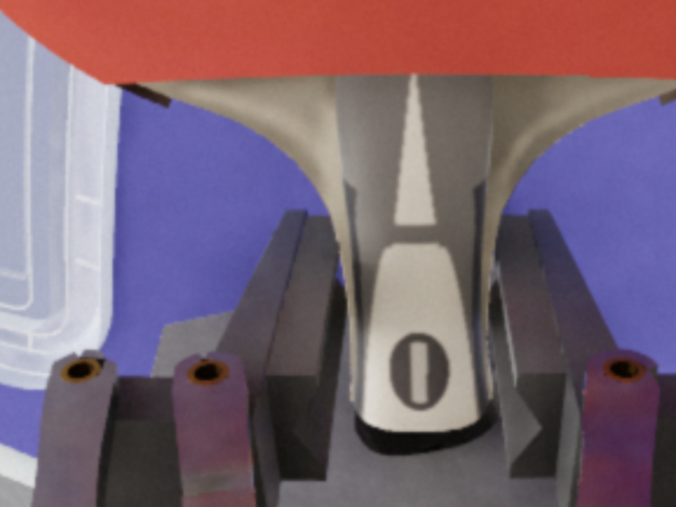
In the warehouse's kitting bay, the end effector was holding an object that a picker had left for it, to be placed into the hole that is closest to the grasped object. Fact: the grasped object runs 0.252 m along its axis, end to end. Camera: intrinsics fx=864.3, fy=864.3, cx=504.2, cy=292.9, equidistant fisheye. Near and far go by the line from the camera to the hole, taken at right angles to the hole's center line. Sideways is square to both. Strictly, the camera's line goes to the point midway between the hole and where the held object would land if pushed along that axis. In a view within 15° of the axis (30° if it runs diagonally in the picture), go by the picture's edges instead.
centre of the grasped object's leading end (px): [421, 391]
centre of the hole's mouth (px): [428, 406]
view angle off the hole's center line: 41°
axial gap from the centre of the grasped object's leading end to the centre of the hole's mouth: 6 mm
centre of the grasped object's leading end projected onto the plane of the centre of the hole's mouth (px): [428, 406]
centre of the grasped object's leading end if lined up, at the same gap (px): [421, 391]

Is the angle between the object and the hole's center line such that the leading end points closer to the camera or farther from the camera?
farther

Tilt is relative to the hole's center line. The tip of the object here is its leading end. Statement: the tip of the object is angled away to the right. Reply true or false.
false

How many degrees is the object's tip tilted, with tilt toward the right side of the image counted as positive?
-12°
